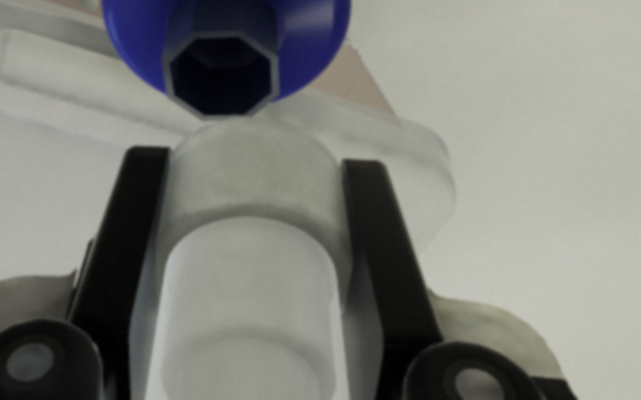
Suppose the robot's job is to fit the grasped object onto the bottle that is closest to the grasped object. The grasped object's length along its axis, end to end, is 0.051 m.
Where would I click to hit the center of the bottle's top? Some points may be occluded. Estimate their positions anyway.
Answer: (221, 78)
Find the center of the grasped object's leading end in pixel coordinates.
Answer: (252, 191)
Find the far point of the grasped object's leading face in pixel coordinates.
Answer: (248, 257)
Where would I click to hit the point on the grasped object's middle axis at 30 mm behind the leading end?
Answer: (247, 370)
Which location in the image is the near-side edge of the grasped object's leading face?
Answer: (256, 115)
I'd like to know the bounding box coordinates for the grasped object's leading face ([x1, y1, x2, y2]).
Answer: [161, 116, 344, 257]
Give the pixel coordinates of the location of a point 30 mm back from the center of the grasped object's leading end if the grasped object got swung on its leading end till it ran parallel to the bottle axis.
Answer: (251, 390)
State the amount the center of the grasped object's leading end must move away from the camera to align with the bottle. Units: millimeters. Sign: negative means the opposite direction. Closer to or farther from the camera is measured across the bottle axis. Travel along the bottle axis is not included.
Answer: -2
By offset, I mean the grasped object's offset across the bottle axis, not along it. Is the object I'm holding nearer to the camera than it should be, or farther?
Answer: It's farther than it should be.
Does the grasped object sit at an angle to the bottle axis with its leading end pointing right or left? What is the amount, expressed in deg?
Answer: Right, 1.1°
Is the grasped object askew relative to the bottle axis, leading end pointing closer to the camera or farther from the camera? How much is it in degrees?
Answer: Farther, 7.2°
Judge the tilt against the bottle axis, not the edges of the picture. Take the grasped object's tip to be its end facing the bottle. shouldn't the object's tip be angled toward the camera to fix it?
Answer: yes
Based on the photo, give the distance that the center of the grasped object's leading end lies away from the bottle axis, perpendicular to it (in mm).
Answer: 6 mm
